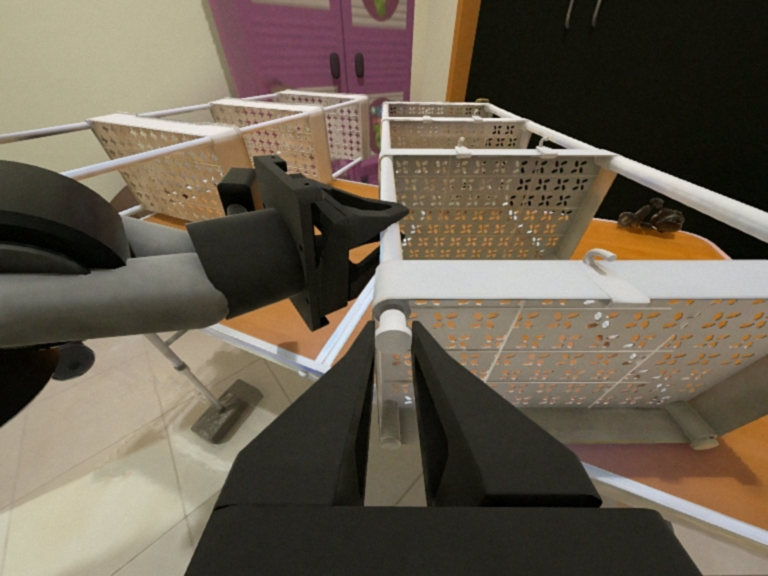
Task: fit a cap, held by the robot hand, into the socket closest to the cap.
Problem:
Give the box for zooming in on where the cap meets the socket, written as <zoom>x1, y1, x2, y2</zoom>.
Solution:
<zoom>340, 280, 440, 380</zoom>
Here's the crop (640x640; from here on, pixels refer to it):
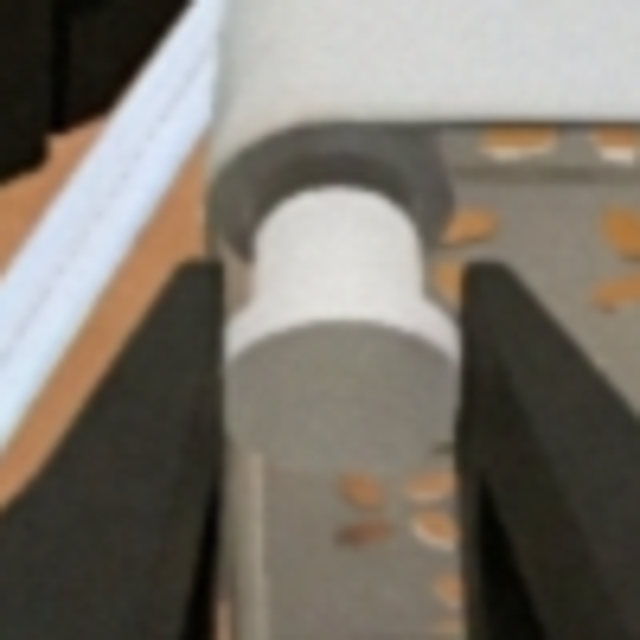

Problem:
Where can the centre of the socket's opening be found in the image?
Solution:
(334, 214)

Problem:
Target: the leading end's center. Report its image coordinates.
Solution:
(336, 239)

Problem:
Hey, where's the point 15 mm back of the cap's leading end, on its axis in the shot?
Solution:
(340, 393)

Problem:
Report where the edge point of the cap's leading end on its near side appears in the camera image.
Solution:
(334, 181)

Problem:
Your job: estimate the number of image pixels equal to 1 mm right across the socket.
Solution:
12.7

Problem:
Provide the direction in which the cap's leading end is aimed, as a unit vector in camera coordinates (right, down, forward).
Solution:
[0.00, -0.65, 0.76]

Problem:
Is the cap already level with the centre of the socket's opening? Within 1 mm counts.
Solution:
yes

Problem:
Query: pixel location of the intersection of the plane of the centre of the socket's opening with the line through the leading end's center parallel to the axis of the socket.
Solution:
(335, 233)

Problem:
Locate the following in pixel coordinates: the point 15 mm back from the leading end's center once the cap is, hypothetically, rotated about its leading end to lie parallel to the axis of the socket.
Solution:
(341, 394)

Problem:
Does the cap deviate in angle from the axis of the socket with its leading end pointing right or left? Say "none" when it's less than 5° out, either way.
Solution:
none

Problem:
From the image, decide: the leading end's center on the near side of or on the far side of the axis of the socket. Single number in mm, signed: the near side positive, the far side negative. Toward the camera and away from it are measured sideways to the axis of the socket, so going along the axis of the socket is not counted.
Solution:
-2.2

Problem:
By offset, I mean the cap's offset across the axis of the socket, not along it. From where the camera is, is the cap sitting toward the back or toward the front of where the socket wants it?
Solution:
back
